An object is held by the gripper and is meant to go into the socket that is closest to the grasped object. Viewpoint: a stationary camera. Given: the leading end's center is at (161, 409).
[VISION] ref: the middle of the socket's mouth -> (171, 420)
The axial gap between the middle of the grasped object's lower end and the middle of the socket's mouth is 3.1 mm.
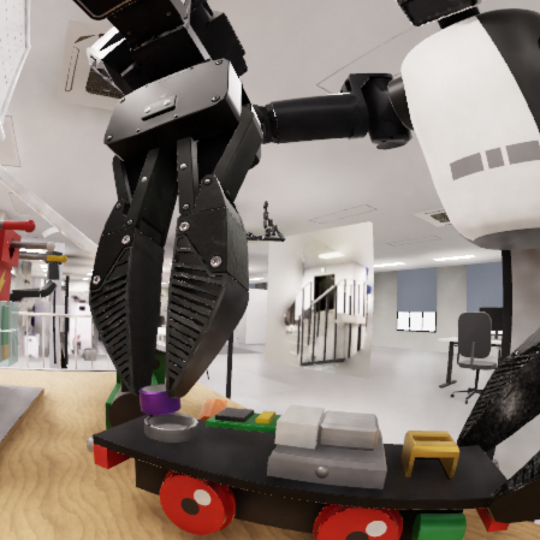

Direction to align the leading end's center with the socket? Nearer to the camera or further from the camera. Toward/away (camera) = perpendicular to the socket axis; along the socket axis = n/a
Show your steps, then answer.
Leading end at (161, 409), socket at (171, 420)
Gap along the axis ≈ 3.1 mm
Pushed straight in, it lands at (161, 416)
Its miss has a component of 3.9 px further from the camera
Scale that way ≈ 0.72 px/mm
Offset = 3.9 / 0.72 = 5.4 mm
Answer: nearer
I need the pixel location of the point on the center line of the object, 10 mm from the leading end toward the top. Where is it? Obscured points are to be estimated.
(158, 388)
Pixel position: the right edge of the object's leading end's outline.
(181, 408)
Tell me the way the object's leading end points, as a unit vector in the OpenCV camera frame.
[0.08, 1.00, -0.05]
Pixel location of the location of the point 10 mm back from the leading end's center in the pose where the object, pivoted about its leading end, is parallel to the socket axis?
(161, 388)
